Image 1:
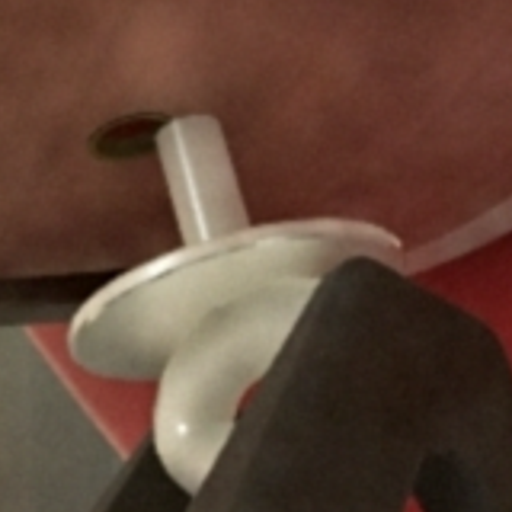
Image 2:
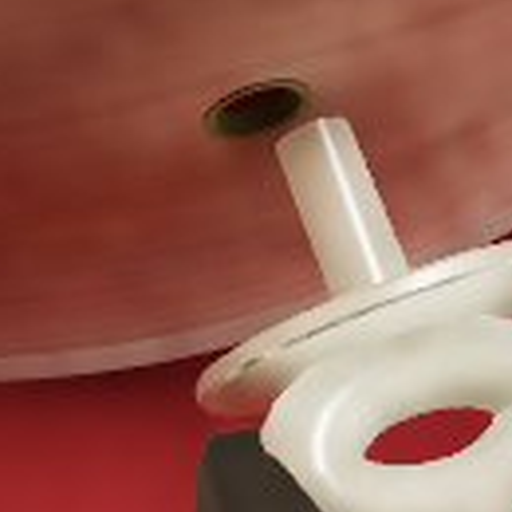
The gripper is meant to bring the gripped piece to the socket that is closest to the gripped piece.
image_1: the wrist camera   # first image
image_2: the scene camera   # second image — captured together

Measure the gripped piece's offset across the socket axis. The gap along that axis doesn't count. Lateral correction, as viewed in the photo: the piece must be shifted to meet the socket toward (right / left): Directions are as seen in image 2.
Left

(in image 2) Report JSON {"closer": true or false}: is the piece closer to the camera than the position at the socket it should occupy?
{"closer": false}

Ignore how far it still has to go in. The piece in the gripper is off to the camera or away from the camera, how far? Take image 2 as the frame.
Away from the camera, 4 mm.
